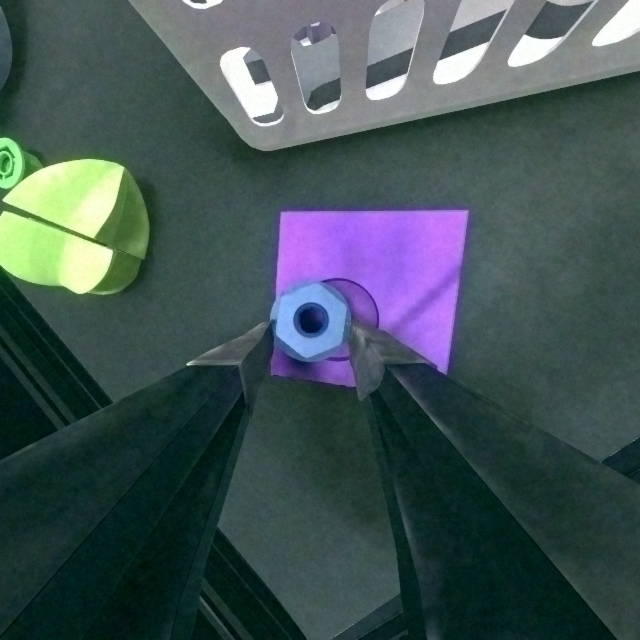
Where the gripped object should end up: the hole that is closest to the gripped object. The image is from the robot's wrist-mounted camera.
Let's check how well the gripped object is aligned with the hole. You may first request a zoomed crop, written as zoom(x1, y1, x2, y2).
zoom(230, 220, 440, 430)
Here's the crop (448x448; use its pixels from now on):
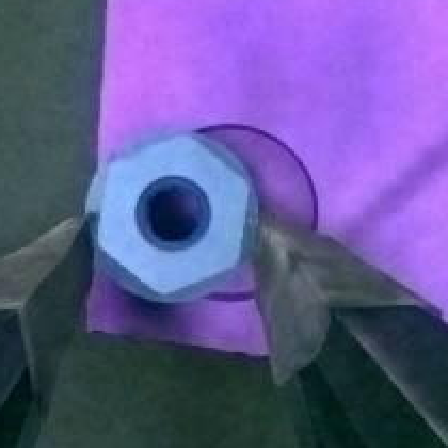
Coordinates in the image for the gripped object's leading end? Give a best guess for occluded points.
(172, 215)
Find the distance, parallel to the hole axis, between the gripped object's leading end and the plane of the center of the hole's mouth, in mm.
Hard to tell from nearly end-on: about 1 to 12 mm. A look from the side would settle it.
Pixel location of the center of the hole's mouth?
(225, 214)
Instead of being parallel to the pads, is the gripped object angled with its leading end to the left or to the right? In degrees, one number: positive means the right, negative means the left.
+0.7
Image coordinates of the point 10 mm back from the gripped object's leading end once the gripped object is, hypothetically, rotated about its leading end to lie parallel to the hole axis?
(160, 219)
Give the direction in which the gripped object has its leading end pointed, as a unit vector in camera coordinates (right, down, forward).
[-0.06, 0.03, 1.00]
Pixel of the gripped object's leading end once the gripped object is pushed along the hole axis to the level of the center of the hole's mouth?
(182, 212)
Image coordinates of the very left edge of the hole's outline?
(139, 213)
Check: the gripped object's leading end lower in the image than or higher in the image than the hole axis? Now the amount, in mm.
0 mm
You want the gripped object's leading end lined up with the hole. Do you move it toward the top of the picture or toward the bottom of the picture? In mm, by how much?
0 mm
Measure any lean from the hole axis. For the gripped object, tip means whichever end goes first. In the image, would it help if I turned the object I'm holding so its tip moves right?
Yes
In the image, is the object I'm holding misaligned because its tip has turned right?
No
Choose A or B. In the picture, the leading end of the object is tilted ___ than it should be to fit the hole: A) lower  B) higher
A
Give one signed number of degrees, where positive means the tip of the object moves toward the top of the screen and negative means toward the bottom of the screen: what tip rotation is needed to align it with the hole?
4.9
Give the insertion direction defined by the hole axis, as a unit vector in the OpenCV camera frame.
[0.17, -0.06, 0.98]
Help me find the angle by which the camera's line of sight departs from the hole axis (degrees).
6.2
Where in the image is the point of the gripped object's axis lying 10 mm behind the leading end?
(173, 214)
